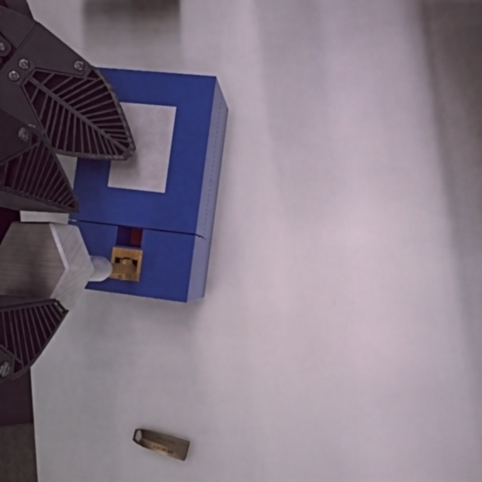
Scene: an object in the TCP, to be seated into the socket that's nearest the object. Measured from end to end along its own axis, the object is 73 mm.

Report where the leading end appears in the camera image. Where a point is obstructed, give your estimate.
[134, 269]
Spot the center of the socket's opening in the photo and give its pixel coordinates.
[125, 264]
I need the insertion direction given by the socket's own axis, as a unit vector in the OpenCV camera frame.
[0.11, 0.07, 0.99]
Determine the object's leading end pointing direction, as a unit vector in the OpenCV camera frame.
[0.36, 0.08, 0.93]
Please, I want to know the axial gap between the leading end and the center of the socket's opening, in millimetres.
7 mm
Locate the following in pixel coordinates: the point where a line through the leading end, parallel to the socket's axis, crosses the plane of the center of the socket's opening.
[139, 269]
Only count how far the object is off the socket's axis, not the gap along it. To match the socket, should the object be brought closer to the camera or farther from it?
Farther
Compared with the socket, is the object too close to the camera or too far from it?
Too close
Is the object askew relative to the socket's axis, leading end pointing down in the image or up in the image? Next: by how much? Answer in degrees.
down, 0.5°
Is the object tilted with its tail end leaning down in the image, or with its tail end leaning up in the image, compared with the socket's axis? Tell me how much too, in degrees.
up, 0.5°
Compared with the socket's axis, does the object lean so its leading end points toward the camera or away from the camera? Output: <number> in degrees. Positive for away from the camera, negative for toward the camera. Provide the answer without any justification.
-15.0
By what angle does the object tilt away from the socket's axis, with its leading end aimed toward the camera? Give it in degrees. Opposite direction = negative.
15.0
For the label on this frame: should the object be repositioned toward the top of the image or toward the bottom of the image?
Top
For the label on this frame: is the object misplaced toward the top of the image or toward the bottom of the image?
Bottom
